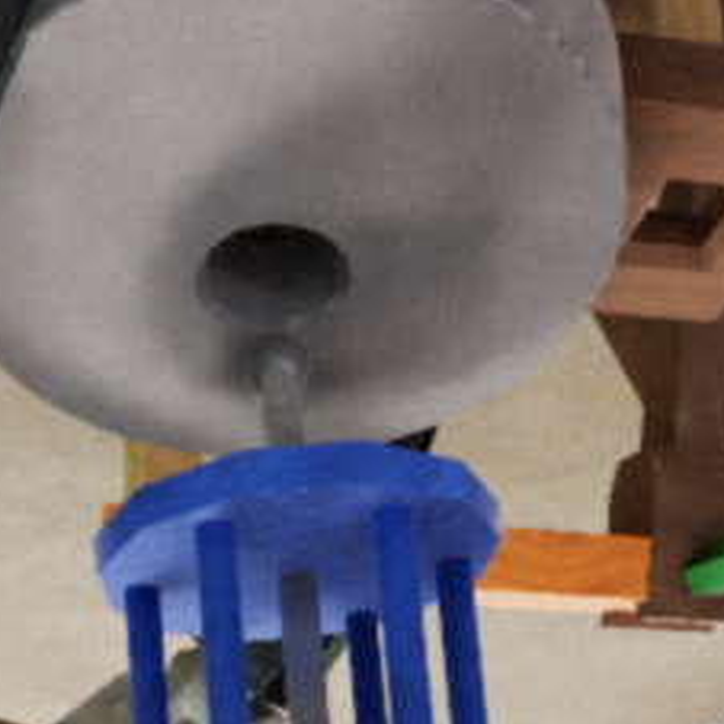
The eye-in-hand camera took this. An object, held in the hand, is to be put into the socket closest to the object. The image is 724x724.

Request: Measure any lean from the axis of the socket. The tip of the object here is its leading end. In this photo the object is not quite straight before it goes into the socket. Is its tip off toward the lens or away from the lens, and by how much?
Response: Toward the lens, 3.5°
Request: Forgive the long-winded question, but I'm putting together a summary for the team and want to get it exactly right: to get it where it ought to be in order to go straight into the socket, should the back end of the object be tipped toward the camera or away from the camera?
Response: Toward
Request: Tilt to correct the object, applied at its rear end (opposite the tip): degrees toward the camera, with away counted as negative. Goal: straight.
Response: 3.5°
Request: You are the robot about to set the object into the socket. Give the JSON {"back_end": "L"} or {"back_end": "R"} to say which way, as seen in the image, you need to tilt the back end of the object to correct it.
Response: {"back_end": "L"}
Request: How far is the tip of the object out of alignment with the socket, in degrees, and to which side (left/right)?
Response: 4.2 degrees, left
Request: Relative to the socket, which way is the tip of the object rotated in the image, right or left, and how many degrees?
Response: Left, 4.2 degrees
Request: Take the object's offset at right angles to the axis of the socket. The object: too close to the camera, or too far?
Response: Too far
